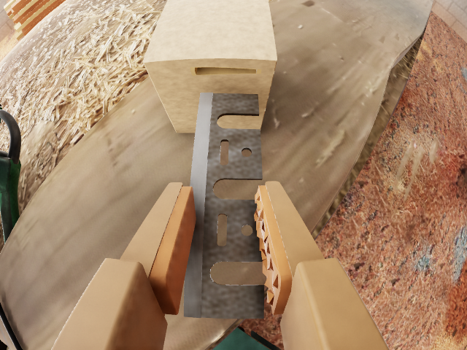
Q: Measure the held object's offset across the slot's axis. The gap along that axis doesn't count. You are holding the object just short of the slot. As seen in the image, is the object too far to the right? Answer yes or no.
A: Yes
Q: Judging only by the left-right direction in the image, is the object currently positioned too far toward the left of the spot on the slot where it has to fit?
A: No
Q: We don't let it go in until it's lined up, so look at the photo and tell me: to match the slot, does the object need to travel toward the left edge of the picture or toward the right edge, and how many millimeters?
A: Toward the left edge, 1.9 mm
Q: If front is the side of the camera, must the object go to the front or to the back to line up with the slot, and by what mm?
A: To the front, 4.1 mm.
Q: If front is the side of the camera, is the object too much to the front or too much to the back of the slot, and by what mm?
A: Too much to the back, 4.1 mm.
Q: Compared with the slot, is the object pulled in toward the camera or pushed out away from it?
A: Pushed out
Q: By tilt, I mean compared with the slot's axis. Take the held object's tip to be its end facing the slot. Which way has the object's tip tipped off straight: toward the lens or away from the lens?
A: Away from the lens, by 6°.
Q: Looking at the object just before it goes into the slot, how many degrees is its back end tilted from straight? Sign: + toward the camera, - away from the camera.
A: +6°
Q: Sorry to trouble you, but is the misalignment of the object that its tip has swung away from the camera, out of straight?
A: Yes
